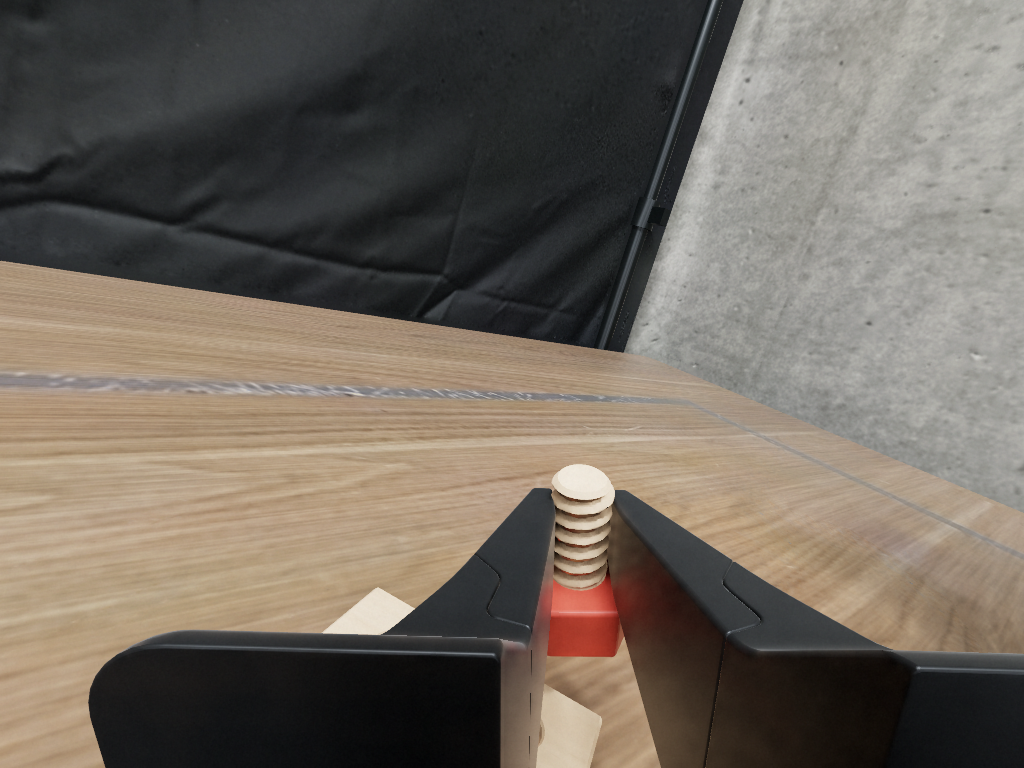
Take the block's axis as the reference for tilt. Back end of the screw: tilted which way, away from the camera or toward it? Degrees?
Toward the camera, 12°
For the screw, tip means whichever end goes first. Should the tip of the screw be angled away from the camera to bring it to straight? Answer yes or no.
no
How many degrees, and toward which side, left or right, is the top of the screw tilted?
13 degrees, left
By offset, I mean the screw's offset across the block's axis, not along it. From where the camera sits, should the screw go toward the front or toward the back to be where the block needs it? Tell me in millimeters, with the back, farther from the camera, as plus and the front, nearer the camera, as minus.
-16.7 mm
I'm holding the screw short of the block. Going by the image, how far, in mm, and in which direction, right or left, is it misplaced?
18.8 mm, right
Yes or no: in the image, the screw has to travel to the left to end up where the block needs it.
Yes
